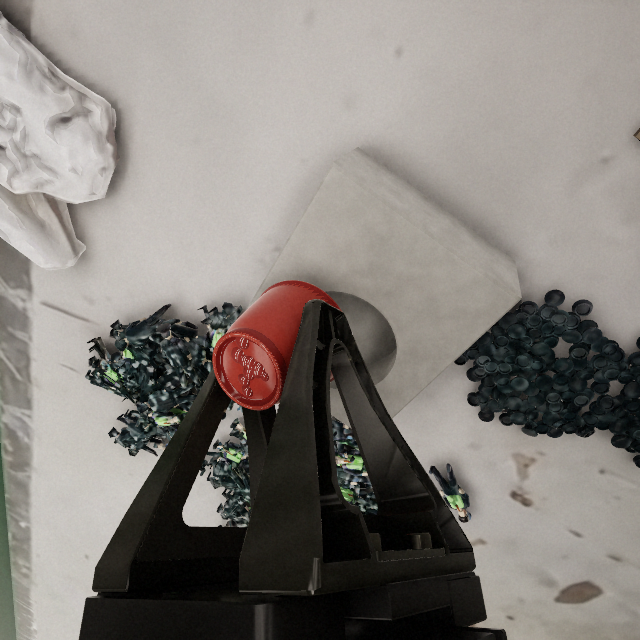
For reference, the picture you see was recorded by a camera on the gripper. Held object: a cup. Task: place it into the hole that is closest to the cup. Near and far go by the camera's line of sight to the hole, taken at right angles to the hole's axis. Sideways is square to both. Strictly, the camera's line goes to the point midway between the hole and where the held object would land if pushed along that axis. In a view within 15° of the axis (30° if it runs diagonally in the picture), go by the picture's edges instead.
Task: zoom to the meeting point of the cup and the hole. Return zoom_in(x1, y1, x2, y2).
zoom_in(170, 160, 420, 410)
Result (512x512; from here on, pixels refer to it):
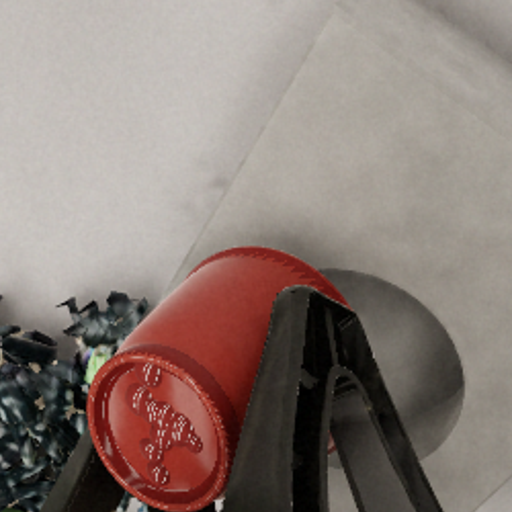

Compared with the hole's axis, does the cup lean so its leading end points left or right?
Right

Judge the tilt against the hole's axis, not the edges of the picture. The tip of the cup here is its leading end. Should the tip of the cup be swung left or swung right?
It should be swung left.

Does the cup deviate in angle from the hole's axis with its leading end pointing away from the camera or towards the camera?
Away

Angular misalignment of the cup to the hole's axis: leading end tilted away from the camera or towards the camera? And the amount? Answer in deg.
2° away

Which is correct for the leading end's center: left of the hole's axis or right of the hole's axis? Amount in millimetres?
13.5 mm left

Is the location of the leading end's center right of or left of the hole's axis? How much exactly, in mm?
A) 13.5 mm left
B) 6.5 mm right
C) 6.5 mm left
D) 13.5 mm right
A

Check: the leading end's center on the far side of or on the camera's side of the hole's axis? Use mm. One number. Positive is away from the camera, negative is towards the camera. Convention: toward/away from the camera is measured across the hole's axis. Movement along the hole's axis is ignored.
-2.9

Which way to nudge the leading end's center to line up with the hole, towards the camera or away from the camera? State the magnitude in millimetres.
2.9 mm away

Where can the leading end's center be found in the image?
(267, 356)

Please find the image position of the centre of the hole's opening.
(346, 376)

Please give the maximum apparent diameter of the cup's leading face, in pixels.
229

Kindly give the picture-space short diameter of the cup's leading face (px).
182

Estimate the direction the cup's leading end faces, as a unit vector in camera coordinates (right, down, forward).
[0.47, -0.32, 0.82]

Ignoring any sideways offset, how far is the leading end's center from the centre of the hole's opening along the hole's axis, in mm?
11.0 mm

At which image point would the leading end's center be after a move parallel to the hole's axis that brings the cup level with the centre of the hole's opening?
(288, 326)

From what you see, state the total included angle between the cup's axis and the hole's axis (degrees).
12
